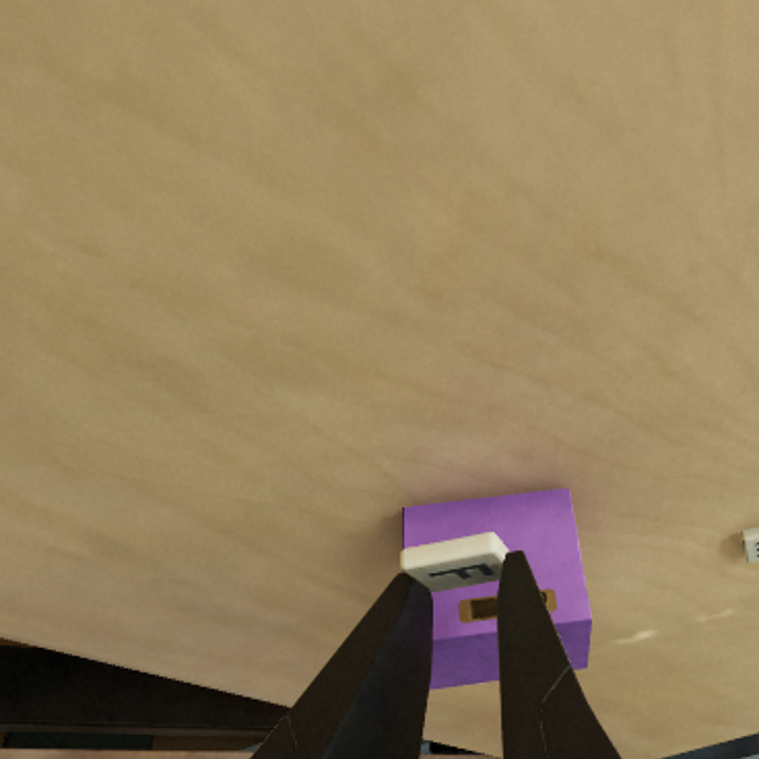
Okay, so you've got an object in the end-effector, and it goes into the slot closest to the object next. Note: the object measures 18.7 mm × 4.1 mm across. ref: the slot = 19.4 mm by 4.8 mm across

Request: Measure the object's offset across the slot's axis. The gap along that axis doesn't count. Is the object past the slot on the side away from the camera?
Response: No

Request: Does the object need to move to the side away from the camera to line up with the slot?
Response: Yes

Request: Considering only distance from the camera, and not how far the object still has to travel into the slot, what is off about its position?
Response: It is too close to the camera

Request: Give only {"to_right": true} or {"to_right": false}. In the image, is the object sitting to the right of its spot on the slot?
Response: {"to_right": false}

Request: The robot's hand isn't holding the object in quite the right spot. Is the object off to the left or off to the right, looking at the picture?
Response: It's off to the left.

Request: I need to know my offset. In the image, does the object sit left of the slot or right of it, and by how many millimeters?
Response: Left of it, 6 mm

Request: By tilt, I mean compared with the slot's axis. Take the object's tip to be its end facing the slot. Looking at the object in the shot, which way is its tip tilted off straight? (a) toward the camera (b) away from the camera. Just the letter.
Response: b

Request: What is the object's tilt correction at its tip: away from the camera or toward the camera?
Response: The tip needs 8° toward the camera.

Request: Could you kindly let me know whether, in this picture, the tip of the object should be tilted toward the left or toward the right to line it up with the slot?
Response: The tip should be tilted toward the left.

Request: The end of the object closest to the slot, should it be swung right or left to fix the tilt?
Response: It should be swung left.

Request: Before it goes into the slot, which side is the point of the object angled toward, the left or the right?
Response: It's angled toward the right.
